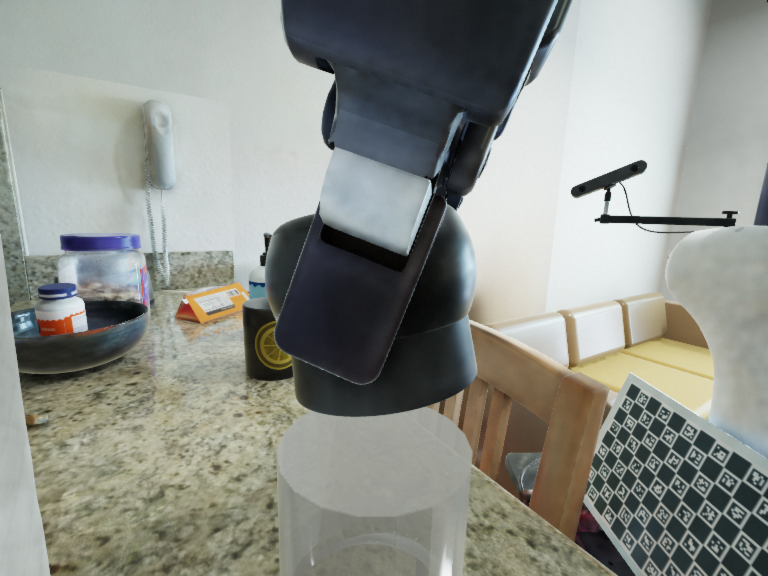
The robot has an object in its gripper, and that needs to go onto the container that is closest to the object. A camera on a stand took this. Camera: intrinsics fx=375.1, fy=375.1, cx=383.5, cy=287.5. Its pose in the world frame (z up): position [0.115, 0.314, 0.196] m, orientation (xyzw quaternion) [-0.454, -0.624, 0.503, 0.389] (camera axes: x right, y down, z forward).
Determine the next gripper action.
Swing the object's top 9.5 degrees right and 5.5 degrees towards the camera, pivoting on its leading end. Move the object 2.1 mm left and 19.4 mm towards the camera. Then guide it straight on.

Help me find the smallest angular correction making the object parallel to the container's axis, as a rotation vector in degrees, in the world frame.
[-11, 3, 0]

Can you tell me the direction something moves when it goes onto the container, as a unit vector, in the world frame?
[0.00, 0.00, -1.00]

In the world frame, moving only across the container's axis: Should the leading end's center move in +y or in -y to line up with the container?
+y

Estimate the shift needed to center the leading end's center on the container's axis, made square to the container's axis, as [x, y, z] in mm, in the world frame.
[19.2, 3.3, 0.0]
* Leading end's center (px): (386, 377)
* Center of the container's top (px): (375, 441)
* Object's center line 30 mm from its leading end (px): (370, 265)
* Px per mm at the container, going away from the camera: 2.7
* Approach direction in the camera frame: [-0.03, 0.98, 0.19]
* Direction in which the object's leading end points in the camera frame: [0.14, 0.99, 0.09]
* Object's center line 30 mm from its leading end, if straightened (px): (389, 265)
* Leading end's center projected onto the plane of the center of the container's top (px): (385, 399)
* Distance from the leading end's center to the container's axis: 19.5 mm
